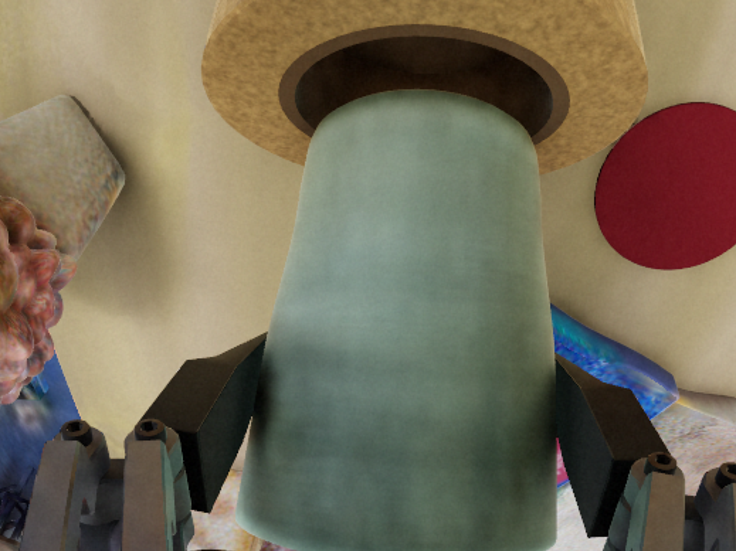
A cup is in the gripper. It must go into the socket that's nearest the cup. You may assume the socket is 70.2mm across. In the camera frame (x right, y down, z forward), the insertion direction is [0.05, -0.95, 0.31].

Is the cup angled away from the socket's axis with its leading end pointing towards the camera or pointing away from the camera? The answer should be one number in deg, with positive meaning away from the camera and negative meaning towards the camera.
4

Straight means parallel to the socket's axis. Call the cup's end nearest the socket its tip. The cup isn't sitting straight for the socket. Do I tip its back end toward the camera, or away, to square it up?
Away

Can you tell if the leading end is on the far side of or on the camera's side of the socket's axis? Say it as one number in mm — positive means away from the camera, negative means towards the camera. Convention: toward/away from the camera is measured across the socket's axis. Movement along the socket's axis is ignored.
16.8

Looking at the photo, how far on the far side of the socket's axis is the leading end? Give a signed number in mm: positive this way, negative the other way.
16.8

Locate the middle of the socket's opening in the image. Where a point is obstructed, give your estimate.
(423, 110)

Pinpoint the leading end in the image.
(423, 145)

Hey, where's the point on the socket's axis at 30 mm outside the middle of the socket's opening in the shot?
(419, 214)

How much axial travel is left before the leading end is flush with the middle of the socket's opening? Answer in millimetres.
2.7 mm

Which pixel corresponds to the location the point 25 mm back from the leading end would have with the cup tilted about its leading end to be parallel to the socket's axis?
(420, 225)

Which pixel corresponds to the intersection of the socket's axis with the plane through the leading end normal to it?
(423, 119)

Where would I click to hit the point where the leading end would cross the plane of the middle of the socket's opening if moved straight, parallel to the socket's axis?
(423, 136)

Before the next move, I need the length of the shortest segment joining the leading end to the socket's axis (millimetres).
16.8
